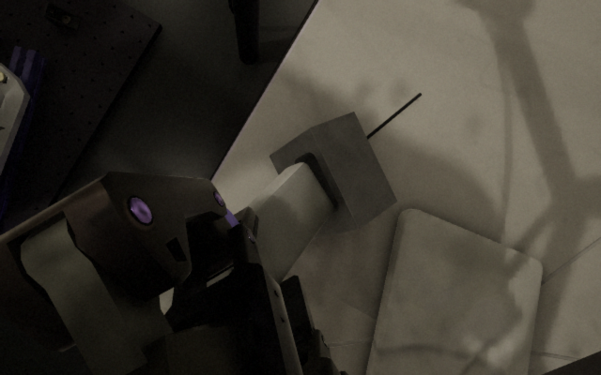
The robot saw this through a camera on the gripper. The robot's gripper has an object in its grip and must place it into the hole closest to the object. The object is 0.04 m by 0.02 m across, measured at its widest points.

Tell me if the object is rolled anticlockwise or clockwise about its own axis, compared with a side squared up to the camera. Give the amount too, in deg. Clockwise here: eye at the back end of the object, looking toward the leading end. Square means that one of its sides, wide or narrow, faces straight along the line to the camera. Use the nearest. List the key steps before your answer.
Across its leading end, its midline runs from [297, 163] to [326, 208]
Square to the camera, that would run from [291, 168] to [333, 205]
So it's rolled about 23° clockwise
Final answer: 23° clockwise

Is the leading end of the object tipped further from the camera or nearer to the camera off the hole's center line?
further

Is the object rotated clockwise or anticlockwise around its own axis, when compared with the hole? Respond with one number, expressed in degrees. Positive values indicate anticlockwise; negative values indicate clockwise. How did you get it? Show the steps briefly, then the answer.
Across its leading end, its midline runs from [297, 163] to [326, 208]
Matched to the hole, that would run from [295, 164] to [328, 208]
So it's rolled about 6° clockwise
Final answer: -6

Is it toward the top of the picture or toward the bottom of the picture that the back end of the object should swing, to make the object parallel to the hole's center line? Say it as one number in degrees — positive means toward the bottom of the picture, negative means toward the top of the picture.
-15

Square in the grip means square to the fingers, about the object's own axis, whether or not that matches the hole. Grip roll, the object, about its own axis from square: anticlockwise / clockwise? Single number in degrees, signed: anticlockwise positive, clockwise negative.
2

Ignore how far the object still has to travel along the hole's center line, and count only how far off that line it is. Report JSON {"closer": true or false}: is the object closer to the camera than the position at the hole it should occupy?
{"closer": true}

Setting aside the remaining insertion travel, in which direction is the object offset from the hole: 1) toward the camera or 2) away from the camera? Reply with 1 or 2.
1
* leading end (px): [312, 186]
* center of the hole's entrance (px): [315, 184]
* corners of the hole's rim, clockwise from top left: [292, 161], [311, 149], [341, 210], [319, 216]
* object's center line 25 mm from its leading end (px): [292, 209]
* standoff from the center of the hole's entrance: 5.2 mm
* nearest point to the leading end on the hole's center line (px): [310, 187]
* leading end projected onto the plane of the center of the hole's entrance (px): [317, 184]
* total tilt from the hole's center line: 16°
